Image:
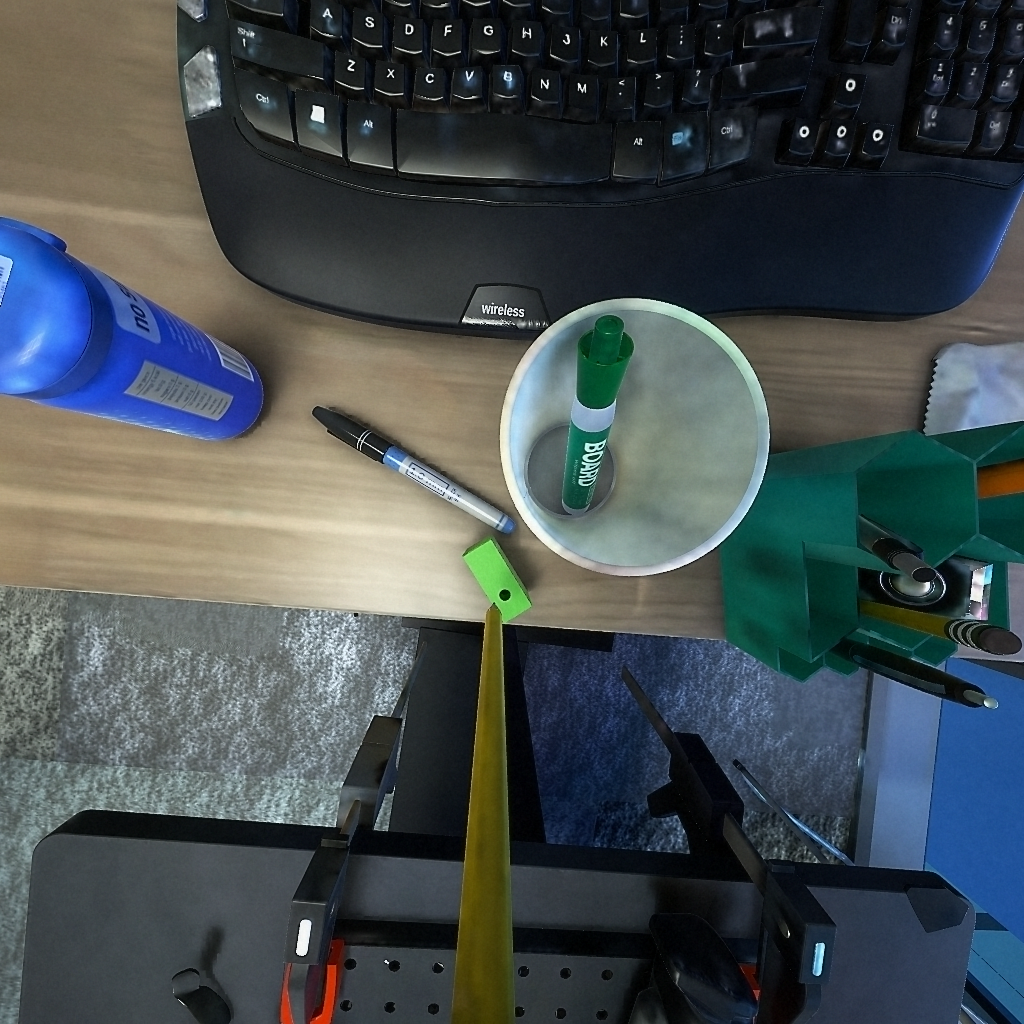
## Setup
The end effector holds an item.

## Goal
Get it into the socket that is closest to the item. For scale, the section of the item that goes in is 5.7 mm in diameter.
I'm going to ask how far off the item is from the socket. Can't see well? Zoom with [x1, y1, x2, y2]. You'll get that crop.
[440, 540, 540, 640]
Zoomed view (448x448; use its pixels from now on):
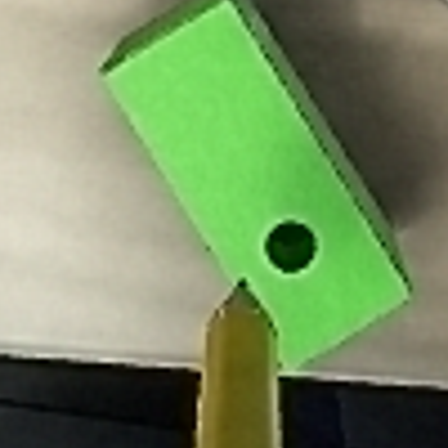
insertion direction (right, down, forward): [-0.04, -0.03, 1.00]
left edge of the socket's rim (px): (265, 247)
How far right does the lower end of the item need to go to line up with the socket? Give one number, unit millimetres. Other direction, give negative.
5.8
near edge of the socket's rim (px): (290, 221)
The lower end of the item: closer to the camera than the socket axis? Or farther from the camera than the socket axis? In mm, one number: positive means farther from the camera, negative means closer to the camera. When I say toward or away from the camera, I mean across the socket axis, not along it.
-0.1
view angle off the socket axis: 15°
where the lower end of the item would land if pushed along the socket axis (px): (243, 247)
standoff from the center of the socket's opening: 14.2 mm
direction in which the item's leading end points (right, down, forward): [-0.04, -0.09, 0.99]
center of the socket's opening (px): (291, 246)
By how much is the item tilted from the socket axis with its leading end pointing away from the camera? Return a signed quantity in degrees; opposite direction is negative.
-4
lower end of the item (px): (242, 280)
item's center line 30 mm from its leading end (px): (239, 395)
